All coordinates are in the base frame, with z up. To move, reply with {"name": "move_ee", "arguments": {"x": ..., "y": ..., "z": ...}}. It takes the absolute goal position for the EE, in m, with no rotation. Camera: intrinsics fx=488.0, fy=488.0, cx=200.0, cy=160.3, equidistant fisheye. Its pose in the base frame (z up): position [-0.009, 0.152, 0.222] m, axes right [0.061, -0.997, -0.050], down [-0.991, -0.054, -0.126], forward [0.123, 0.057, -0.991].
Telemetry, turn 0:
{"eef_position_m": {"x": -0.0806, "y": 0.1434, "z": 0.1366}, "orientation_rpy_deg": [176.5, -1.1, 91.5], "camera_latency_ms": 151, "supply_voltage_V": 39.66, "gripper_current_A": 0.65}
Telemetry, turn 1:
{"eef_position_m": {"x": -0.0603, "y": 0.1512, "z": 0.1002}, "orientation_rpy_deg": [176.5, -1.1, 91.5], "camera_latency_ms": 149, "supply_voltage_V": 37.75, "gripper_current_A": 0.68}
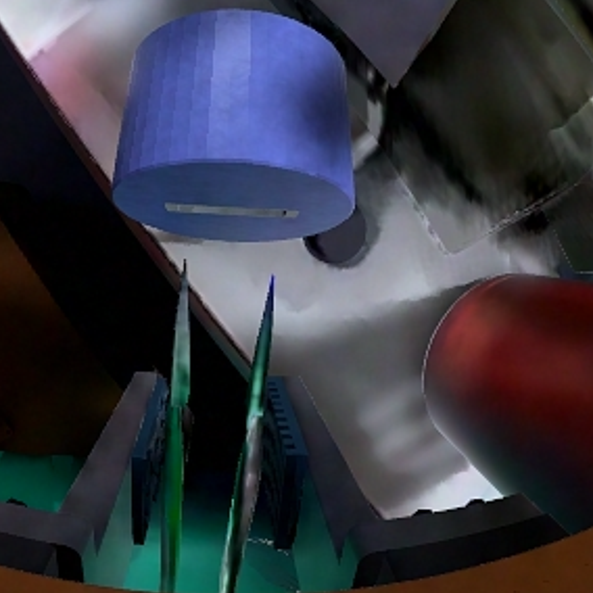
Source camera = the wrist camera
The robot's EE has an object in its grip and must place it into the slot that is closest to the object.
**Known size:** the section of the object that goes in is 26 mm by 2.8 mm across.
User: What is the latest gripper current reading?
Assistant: 0.68 A

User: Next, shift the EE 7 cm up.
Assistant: {"name": "move_ee", "arguments": {"x": -0.0603, "y": 0.1512, "z": 0.1702}}

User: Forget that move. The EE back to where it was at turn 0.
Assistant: {"name": "move_ee", "arguments": {"x": -0.0806, "y": 0.1434, "z": 0.1366}}
